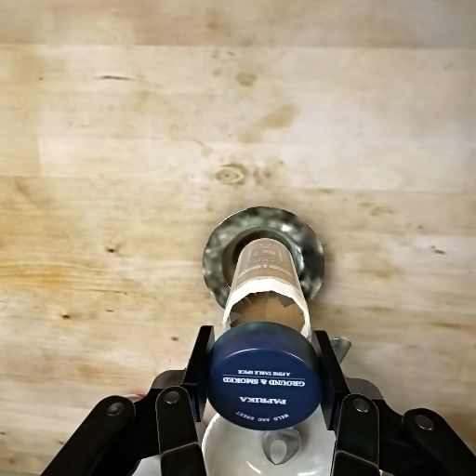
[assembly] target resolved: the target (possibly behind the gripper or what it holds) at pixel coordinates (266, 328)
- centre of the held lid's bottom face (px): (262, 364)
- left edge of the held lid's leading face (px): (209, 363)
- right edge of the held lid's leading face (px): (317, 365)
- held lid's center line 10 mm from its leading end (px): (262, 381)
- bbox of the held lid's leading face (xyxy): [209, 321, 317, 401]
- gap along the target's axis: 14.0 mm
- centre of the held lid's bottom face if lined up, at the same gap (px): (267, 344)
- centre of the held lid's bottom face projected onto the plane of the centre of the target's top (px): (262, 347)

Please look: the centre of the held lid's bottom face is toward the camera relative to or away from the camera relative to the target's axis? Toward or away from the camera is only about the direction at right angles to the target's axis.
away

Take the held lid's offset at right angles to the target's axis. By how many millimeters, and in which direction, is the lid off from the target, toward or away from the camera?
10.7 mm away from the camera

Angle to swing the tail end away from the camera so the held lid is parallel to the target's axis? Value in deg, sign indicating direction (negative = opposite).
-10

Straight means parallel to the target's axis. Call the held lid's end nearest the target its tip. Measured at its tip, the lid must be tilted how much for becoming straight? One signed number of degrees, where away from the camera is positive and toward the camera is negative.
+10°
